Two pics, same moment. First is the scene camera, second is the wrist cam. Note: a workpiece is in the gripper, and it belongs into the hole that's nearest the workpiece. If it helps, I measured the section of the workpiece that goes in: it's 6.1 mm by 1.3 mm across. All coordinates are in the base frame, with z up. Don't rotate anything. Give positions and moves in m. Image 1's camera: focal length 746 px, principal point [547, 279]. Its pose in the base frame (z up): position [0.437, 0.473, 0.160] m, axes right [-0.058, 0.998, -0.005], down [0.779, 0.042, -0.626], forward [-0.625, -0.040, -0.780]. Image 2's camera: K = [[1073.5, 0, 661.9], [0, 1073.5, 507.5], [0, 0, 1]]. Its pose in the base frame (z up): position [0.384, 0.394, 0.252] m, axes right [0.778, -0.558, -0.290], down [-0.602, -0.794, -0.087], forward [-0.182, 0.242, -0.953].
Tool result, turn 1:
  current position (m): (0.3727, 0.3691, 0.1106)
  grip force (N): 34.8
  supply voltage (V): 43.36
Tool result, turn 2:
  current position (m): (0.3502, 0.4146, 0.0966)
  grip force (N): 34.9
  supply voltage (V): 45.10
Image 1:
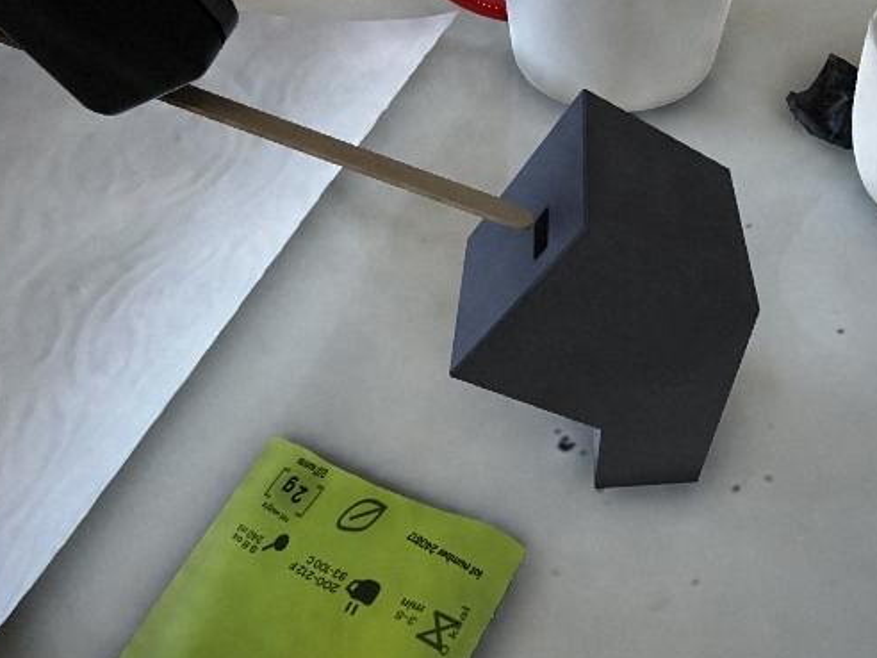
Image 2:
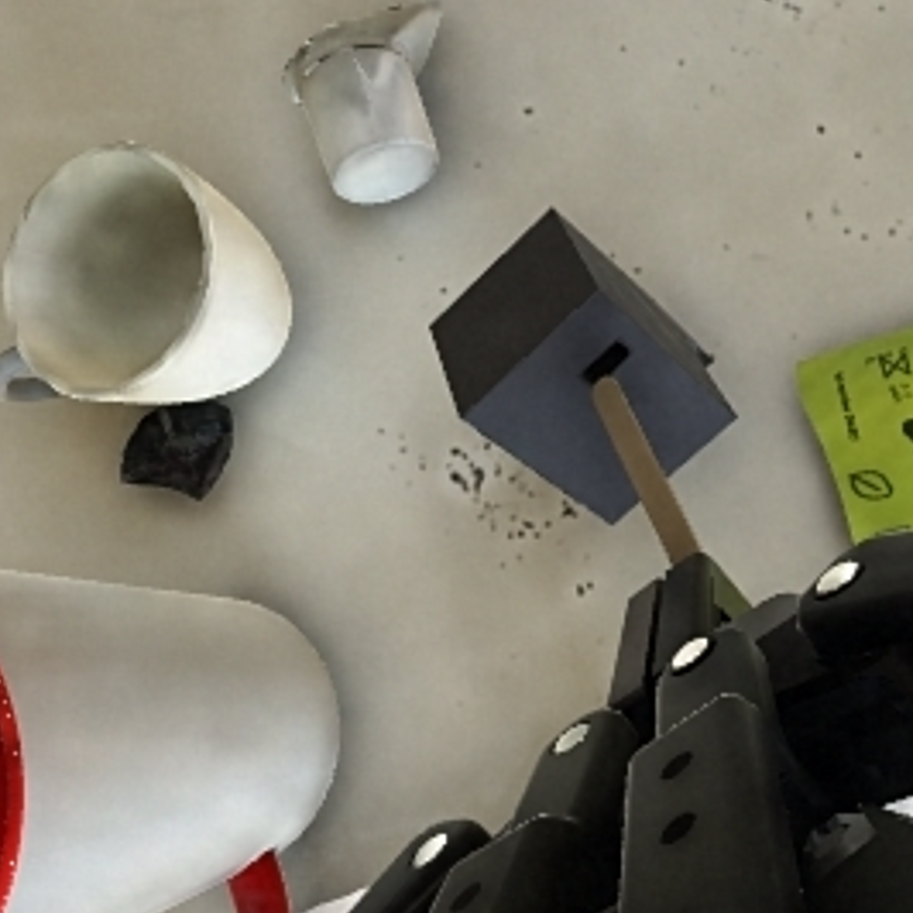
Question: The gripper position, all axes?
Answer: (0.3502, 0.4146, 0.0966)

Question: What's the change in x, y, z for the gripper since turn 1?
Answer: (-0.0225, 0.0455, -0.0140)
